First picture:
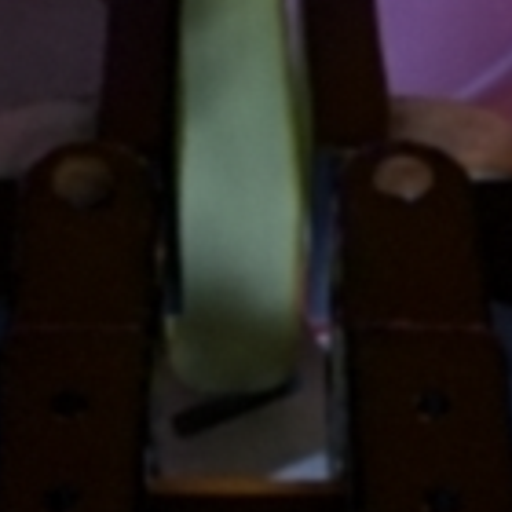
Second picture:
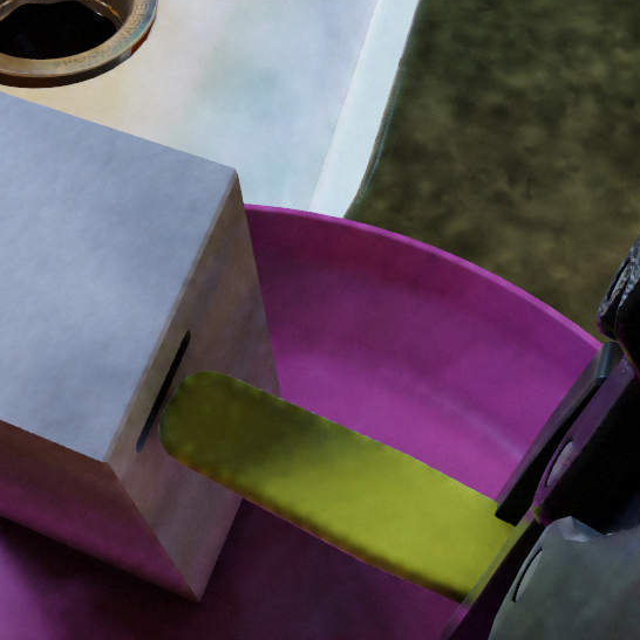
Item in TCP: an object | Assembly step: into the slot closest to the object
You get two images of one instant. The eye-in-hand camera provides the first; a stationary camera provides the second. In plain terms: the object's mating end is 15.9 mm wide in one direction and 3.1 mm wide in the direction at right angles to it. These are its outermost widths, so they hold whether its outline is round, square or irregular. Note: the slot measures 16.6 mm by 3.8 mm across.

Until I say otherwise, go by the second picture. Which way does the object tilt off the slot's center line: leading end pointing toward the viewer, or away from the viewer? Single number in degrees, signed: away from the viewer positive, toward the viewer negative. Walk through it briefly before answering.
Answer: If it were straight, the object would be seen about 77° from end-on
It's seen about 81° from end-on
Its back end leans 81 - 77 = 4° away from the viewer, so its leading end points toward the viewer
Answer: -4
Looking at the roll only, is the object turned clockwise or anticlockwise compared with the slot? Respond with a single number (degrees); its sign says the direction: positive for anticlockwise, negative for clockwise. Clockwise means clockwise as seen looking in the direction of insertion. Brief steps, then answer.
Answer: Across its leading end, its midline runs from [149, 432] to [188, 370]
Matched to the slot, that would run from [148, 440] to [190, 361]
So it's rolled about 24° clockwise
Answer: -24
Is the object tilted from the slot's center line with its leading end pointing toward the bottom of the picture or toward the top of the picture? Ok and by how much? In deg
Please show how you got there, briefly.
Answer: Leading end at [169, 400]
30 mm back along its center line: [393, 512]
If it were straight, that would be at [401, 491]
The difference has a component of 21.8 px toward the bottom of the picture
At about 8.49 px/mm, that's 21.8 / 8.49 = 2.6 mm
Its back end leans asin(2.6 / 30) = 5° that way, so its leading end points toward the top of the picture
Answer: Up, 5 degrees
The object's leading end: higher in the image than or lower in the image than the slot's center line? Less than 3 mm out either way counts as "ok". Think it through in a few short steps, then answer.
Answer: Leading end at [169, 400], slot at [163, 390]
Gap along the axis ≈ 0.8 mm
Pushed straight in, it lands at [163, 398]
Its miss has a component of 7.2 px toward the bottom of the picture
Scale that way ≈ 8.06 px/mm
Offset = 7.2 / 8.06 = 0.9 mm
Answer: ok
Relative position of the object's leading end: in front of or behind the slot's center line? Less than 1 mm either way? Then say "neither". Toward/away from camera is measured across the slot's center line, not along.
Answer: Behind
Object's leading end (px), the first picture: [234, 386]
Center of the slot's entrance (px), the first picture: [237, 402]
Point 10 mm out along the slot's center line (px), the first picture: [235, 353]
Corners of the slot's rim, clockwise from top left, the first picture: [166, 417], [292, 364], [307, 388], [180, 441]
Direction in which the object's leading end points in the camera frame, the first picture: [0.05, 0.76, 0.64]
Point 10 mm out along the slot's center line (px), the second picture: [238, 419]
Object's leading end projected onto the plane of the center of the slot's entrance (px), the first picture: [234, 390]
